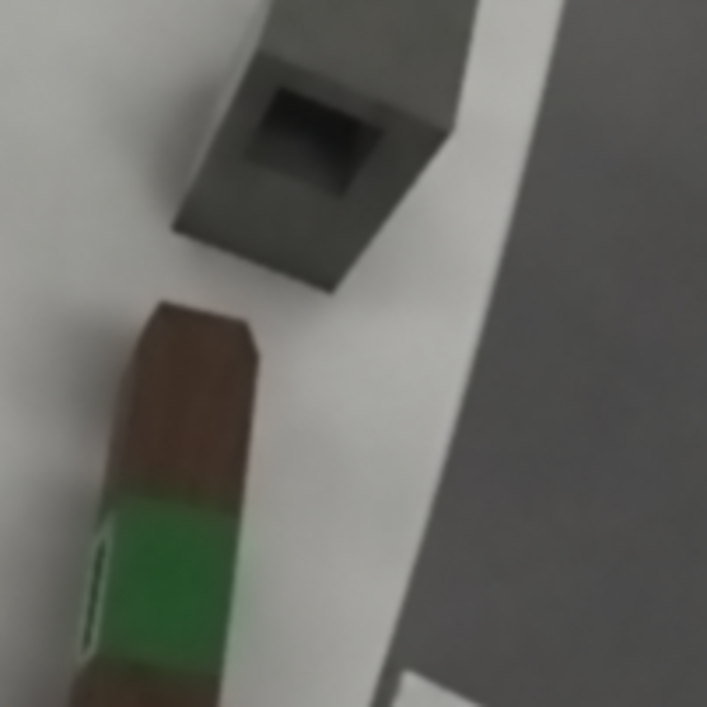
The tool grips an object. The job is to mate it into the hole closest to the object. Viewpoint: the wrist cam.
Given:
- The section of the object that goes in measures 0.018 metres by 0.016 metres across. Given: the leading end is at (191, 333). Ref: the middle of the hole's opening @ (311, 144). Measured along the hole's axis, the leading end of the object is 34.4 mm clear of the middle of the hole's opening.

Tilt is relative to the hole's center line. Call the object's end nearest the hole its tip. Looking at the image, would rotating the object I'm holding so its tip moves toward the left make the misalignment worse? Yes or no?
Yes
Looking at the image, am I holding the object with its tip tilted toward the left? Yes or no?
Yes
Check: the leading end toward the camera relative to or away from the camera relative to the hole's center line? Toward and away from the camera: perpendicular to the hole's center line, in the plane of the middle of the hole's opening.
Away
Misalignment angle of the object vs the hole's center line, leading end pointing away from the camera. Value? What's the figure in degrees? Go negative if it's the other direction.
-2
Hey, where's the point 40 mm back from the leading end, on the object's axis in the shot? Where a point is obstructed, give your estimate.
(155, 599)
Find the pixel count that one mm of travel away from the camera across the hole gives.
4.3
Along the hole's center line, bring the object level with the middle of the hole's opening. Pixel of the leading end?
(247, 159)
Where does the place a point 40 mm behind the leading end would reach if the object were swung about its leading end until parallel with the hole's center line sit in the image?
(110, 586)
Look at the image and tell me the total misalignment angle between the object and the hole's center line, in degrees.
9°
